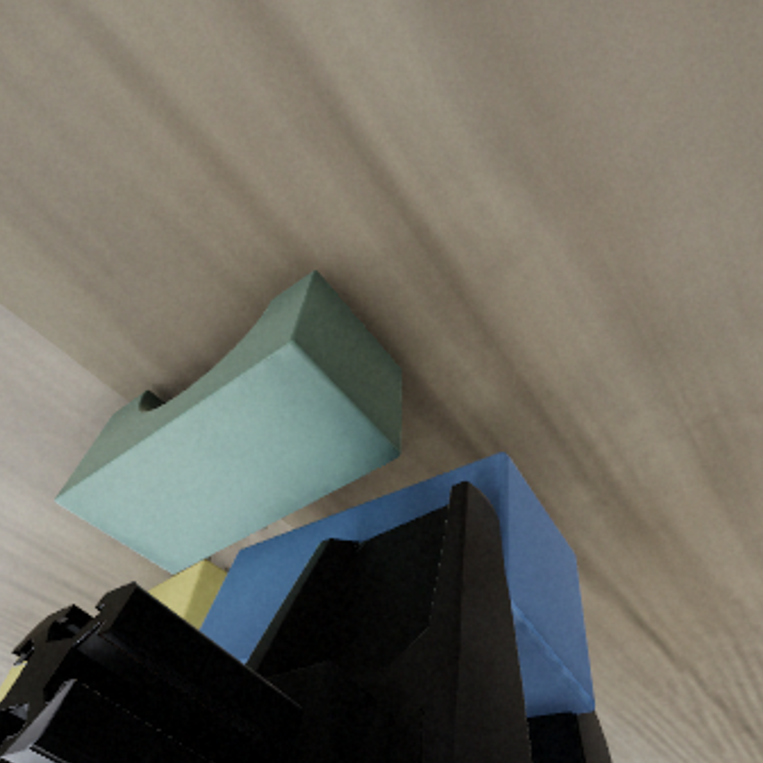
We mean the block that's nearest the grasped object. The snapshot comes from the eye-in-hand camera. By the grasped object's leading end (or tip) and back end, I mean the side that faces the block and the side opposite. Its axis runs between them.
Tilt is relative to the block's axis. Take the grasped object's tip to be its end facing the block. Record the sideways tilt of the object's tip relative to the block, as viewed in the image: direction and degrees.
Right, 9°
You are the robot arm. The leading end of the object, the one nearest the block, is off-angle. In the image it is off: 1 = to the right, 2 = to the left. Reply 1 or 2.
1
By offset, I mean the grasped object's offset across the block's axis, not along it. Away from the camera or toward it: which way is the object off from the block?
away
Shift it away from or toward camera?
Toward
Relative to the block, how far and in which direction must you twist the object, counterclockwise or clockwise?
Twist it 2° counterclockwise.
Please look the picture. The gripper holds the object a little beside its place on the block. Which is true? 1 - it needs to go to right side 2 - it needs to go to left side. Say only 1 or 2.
2
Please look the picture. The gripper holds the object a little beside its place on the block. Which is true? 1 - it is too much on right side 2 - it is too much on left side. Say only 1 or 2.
1
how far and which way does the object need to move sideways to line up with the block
35 mm left
